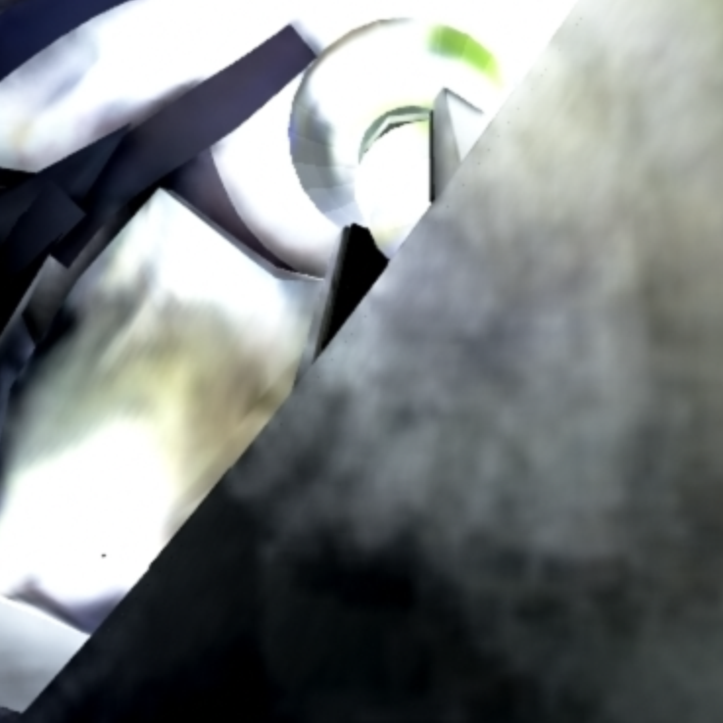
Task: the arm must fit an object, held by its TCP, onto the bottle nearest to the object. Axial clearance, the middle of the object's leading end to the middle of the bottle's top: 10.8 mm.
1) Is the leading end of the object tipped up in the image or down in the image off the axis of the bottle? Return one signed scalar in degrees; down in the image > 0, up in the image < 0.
-20.5
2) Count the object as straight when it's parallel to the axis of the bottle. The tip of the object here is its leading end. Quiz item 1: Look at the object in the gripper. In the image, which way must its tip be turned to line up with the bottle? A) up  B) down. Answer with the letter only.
B
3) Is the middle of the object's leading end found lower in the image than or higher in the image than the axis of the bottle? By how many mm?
0 mm
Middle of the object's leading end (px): (418, 174)
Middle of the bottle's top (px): (414, 167)
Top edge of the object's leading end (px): (424, 117)
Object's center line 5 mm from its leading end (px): (424, 186)
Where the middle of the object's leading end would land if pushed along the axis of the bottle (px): (416, 166)
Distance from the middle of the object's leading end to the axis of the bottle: 1 mm
